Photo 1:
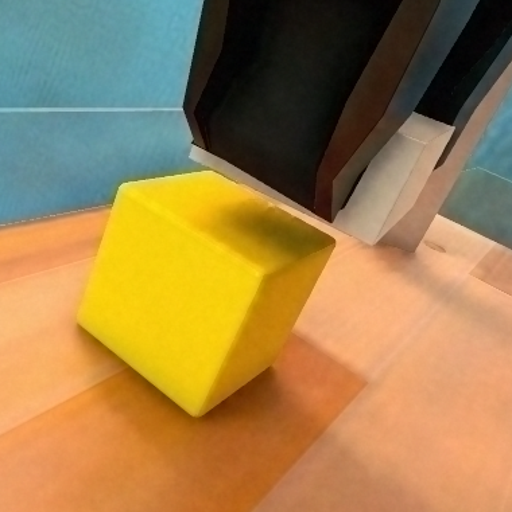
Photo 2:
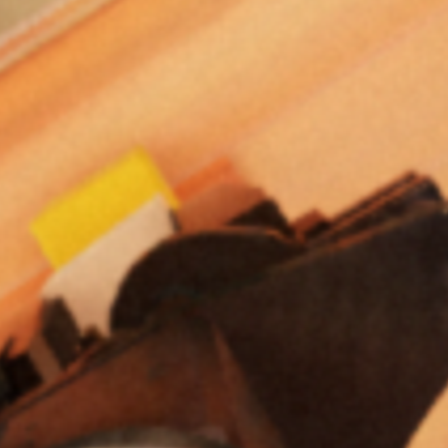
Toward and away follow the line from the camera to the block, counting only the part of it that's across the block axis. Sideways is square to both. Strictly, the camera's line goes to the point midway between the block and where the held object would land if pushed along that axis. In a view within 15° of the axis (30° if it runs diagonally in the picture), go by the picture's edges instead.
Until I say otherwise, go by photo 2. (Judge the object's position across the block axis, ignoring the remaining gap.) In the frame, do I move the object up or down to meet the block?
up

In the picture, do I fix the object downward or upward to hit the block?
Fix it upward in the picture.

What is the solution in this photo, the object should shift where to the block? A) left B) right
A

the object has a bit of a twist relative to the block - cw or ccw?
ccw

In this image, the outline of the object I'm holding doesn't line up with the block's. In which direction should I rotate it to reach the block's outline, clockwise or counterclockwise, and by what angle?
Clockwise, 5°.

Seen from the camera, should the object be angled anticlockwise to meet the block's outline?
No
